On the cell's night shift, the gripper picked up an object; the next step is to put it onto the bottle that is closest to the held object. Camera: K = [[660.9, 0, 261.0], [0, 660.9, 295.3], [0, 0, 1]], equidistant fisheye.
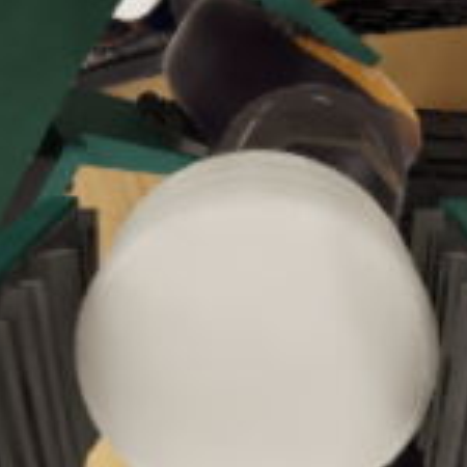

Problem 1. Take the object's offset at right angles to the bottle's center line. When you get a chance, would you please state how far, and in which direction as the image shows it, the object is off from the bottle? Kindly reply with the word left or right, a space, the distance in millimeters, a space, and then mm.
left 9.2 mm
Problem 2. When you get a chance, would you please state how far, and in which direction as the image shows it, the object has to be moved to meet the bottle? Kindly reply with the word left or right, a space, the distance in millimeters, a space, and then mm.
right 9.2 mm
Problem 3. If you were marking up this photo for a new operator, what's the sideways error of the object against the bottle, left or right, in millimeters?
Left, 9.2 mm
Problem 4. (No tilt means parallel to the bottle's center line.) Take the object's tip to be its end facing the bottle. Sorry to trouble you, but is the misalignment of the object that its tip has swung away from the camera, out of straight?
Yes
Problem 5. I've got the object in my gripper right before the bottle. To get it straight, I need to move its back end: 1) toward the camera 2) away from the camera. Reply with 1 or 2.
2
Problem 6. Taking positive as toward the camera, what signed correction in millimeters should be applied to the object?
-6.1 mm
